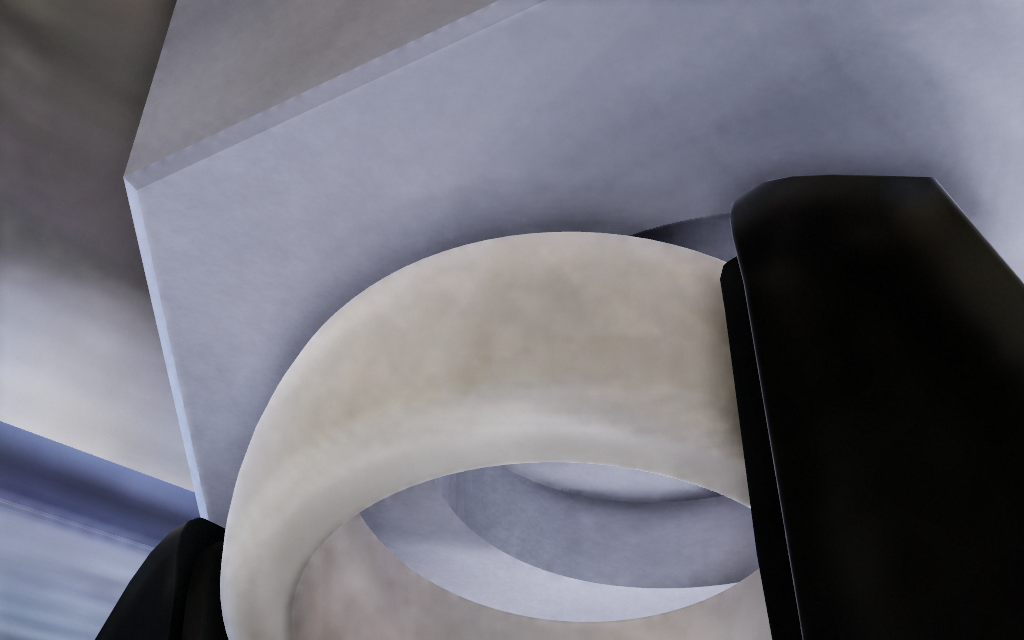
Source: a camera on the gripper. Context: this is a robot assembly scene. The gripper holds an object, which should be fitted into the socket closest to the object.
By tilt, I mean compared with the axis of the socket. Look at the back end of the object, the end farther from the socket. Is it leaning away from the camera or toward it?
Toward it

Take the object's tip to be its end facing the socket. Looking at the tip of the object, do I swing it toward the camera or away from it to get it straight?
Toward

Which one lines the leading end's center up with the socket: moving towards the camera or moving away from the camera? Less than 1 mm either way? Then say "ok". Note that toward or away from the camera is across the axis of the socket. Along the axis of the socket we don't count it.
Away

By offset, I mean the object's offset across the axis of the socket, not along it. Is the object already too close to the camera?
Yes

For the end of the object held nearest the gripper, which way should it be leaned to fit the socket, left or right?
right
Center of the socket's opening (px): [719, 434]
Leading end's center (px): [574, 472]
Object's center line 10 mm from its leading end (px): [570, 589]
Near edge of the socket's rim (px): [697, 217]
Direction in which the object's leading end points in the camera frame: [0.07, -0.61, 0.79]
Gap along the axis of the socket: 5.5 mm
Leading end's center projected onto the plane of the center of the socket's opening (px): [567, 410]
